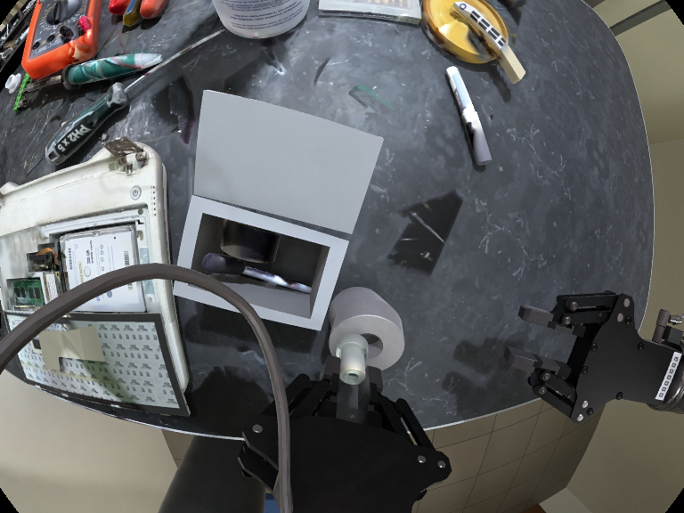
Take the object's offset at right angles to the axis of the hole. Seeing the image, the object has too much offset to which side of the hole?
The left
